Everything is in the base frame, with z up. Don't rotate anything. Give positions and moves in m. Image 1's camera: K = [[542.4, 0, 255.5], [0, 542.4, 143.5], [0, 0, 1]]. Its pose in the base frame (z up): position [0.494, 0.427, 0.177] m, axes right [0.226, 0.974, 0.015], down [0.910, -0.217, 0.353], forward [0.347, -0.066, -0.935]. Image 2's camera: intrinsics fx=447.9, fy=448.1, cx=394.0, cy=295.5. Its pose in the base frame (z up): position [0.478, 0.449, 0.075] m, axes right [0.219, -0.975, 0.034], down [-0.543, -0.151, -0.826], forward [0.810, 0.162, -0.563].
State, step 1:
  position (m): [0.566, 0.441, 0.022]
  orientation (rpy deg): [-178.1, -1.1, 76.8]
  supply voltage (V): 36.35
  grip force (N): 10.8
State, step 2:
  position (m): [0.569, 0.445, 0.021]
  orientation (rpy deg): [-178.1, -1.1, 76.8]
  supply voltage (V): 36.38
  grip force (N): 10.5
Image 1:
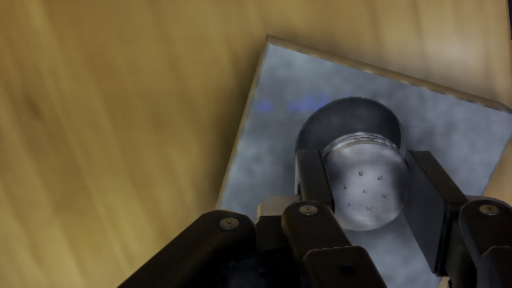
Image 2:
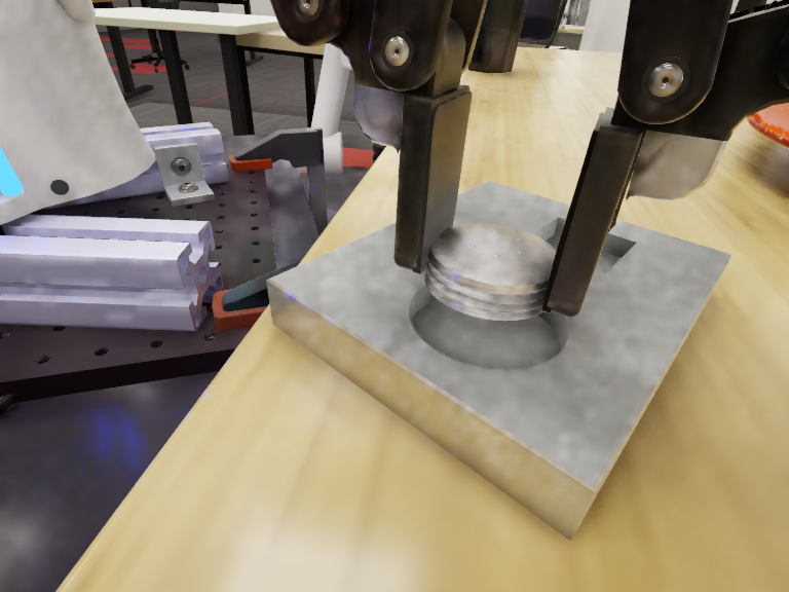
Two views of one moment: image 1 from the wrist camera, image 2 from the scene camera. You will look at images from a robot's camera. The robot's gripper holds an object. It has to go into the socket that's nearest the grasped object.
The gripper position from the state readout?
[0.569, 0.445, 0.021]

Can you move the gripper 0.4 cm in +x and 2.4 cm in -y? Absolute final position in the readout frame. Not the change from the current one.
[0.573, 0.421, 0.021]

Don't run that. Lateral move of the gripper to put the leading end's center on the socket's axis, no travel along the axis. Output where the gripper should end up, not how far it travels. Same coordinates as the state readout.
[0.561, 0.444, 0.021]
